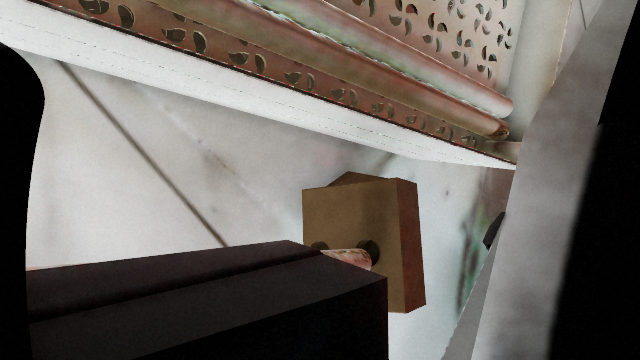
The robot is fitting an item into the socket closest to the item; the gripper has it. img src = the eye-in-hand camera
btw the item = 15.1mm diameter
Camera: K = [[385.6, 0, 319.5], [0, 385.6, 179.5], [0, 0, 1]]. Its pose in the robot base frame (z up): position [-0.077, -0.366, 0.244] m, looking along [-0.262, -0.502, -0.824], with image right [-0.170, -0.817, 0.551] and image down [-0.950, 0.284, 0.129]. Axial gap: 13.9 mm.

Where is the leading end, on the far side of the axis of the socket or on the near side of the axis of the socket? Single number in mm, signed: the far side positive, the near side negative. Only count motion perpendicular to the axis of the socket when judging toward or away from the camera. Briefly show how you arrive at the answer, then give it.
Leading end at (359, 262), socket at (367, 252)
Gap along the axis ≈ 13.9 mm
Pushed straight in, it lands at (370, 260)
Its miss has a component of 2.6 px to the near side
Scale that way ≈ 1.53 px/mm
Offset = 2.6 / 1.53 = 1.7 mm
=> -1.7
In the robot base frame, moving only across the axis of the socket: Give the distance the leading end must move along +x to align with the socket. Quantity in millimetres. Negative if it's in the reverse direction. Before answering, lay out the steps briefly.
Move toward the bottom of the picture ≈ -4.8 mm, along [-0.89, 0.29, 0.35]
Move to the far side ≈ 1.7 mm, along [-0.19, 0.47, -0.86]
x: -4.8 × -0.89 + 1.7 × -0.19 = 3.9 mm
=> +3.9
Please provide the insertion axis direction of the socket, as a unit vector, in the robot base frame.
[-0.42, -0.83, -0.36]
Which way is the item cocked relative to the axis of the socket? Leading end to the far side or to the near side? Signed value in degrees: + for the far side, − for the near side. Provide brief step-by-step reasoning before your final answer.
If it were straight, the item would be seen about 28° from end-on
It's seen about 27° from end-on
Its tail end leans 28 - 27 = 1° to the near side, so its leading end points to the far side
=> +1
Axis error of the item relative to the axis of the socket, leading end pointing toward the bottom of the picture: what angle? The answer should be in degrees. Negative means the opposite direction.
0
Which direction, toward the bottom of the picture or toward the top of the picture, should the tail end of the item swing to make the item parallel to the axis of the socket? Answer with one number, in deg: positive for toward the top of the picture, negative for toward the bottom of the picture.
0
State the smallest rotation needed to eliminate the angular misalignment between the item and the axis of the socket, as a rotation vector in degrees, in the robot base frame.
[-1, 0, 1]
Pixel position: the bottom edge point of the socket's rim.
(368, 267)
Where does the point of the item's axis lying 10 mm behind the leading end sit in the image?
(350, 263)
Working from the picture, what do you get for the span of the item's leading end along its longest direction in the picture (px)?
28
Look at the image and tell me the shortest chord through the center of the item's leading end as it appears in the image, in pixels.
24
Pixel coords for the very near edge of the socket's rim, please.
(379, 251)
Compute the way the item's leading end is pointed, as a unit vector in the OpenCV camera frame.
[0.54, 0.12, 0.83]
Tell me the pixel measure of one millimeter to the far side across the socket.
1.5
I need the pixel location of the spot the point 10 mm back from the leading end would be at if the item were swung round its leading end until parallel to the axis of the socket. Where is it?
(350, 263)
